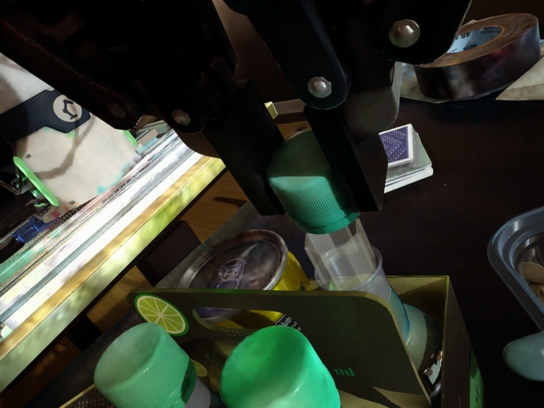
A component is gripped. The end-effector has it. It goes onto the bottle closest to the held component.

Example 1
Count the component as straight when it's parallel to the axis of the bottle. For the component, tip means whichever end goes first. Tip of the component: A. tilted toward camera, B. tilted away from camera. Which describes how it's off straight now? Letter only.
B

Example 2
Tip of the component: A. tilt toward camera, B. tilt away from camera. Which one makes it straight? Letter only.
A

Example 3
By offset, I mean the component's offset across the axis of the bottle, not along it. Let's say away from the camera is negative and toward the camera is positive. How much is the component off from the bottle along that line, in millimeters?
+0.9 mm

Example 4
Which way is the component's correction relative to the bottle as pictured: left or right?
Left
